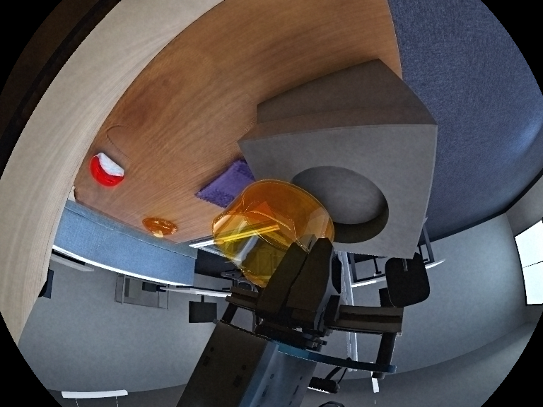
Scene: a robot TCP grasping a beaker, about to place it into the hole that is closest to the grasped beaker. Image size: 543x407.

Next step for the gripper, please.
Tilt the beaker's rear end 2 degrees to the right and 4 degrees further from the camera, pivoting on its leading end. Shift the beaker 32.8 mm to the right and 14.7 mm nearer to the camera. Then guide it straight in.
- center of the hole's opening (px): (335, 211)
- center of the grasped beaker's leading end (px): (285, 221)
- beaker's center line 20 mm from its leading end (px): (273, 239)
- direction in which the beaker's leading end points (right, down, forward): [0.45, -0.62, 0.64]
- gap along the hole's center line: 16.7 mm
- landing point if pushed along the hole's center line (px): (292, 206)
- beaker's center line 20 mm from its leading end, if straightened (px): (274, 241)
